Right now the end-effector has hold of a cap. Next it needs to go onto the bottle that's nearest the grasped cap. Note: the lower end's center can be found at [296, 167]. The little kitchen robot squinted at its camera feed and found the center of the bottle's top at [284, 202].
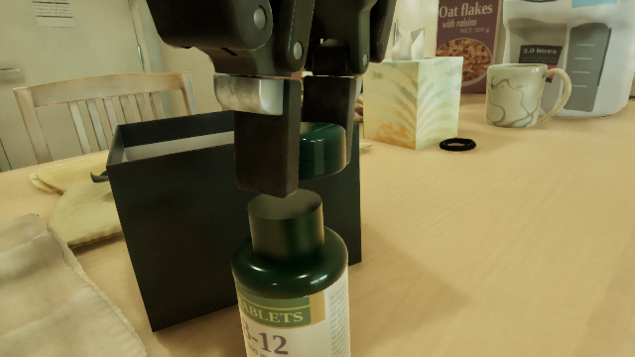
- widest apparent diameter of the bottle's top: 74 px
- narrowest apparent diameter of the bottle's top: 30 px
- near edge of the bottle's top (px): [285, 219]
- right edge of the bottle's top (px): [321, 199]
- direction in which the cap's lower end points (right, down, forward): [0.05, 0.96, 0.27]
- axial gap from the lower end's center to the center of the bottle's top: 15.4 mm
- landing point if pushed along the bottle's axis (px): [299, 203]

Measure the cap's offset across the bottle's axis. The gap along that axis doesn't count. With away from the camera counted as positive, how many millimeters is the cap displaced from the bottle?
-2.1 mm

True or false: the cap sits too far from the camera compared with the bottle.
False

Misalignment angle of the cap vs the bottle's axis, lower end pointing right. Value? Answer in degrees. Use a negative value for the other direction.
-1

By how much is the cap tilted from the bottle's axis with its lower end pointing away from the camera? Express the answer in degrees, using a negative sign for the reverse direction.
-5

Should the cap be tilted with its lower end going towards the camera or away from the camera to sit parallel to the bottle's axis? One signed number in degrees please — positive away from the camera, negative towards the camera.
5
